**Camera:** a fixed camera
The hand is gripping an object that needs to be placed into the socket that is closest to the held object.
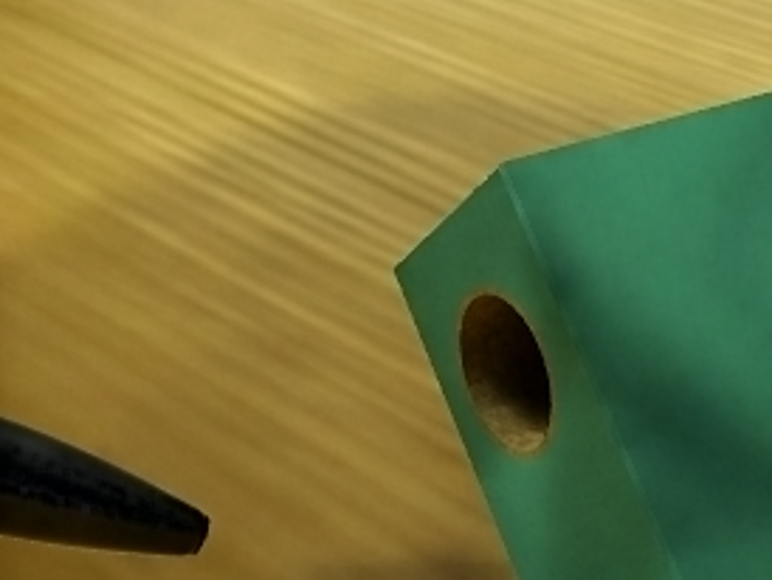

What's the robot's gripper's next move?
Tilt the object's tail end 36 deg toward the bottom of the picture, pivoting on its leading end. Move the object 5 mm toward the top of the picture. Then slide it straight in.
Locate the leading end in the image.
x=206, y=537
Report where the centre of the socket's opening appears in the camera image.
x=504, y=372
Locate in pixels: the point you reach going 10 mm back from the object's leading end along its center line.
x=93, y=504
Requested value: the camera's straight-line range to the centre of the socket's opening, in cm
17.1 cm
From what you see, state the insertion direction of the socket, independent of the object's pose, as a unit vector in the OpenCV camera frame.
[0.75, -0.17, 0.64]
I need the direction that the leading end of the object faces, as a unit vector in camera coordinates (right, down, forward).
[0.82, 0.40, 0.40]
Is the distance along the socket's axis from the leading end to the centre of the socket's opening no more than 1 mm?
no
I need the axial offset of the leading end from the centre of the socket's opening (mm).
33 mm
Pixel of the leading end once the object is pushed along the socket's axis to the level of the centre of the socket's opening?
x=522, y=417
